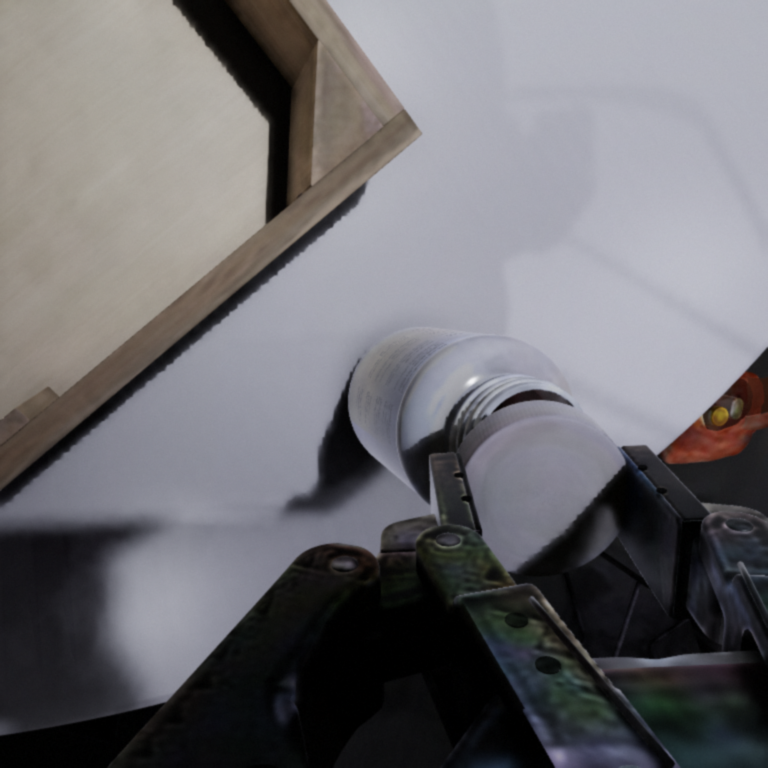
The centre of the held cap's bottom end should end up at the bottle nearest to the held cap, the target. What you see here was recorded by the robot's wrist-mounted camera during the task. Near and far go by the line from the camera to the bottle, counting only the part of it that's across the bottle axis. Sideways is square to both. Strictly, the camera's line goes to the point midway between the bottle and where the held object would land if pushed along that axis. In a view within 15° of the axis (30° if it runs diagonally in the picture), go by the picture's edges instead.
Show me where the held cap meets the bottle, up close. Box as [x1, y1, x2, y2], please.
[280, 300, 580, 600]
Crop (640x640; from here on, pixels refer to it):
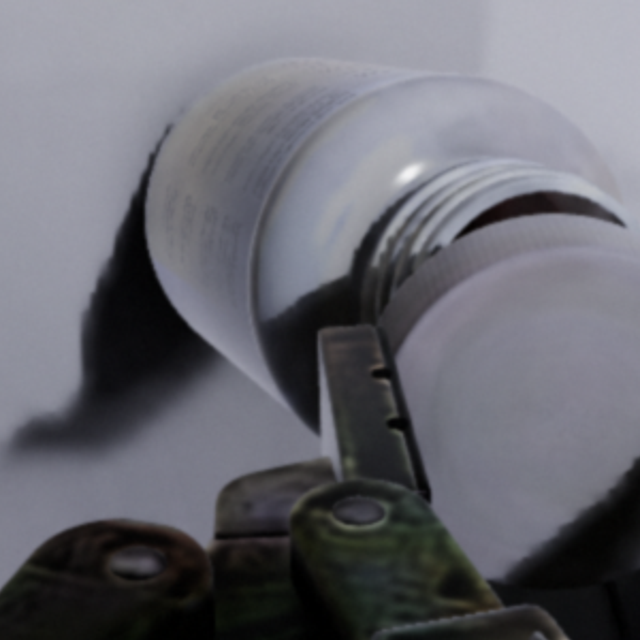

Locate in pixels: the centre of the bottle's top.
[540, 318]

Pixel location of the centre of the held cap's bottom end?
[541, 383]

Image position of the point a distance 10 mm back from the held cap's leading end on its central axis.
[562, 423]

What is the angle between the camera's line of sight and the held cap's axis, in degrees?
27.6 degrees

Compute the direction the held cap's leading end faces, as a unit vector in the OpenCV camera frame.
[-0.02, -0.29, 0.96]

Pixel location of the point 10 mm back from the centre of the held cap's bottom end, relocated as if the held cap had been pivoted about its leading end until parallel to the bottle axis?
[586, 407]

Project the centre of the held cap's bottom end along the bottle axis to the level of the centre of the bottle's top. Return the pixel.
[488, 356]

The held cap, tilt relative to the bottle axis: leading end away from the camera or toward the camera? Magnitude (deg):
Away, 9.0 degrees

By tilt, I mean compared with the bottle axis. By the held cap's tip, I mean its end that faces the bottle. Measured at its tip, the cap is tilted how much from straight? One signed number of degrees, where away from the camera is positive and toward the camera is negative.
+9.0°

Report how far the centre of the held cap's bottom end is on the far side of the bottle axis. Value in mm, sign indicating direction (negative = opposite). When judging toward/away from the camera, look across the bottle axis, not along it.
-4.2

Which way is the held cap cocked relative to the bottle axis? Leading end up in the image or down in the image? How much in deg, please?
Up, 15.3 degrees

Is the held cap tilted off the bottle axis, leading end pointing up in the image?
Yes

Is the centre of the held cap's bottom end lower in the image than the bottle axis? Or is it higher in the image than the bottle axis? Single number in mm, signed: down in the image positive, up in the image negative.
6.8
